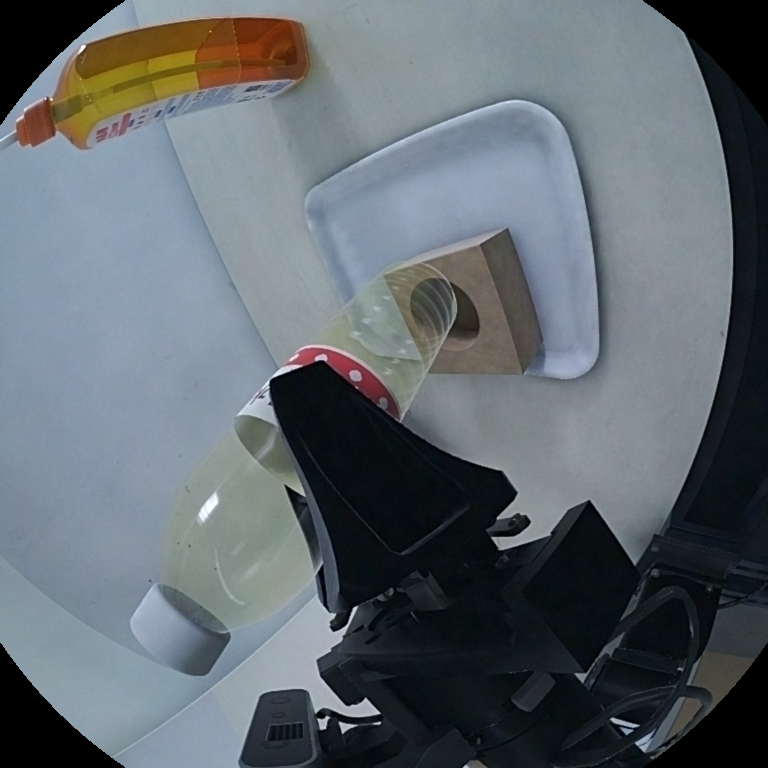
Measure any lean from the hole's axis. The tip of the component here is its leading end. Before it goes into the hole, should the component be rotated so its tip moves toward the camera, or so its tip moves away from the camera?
It should be rotated so its tip moves toward the camera.
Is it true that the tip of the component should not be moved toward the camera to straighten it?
No
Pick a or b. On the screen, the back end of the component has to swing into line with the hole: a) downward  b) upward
b
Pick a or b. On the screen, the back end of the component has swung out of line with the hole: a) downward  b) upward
a
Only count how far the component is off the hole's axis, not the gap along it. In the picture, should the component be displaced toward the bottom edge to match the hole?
Yes
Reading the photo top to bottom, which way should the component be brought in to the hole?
Toward the bottom
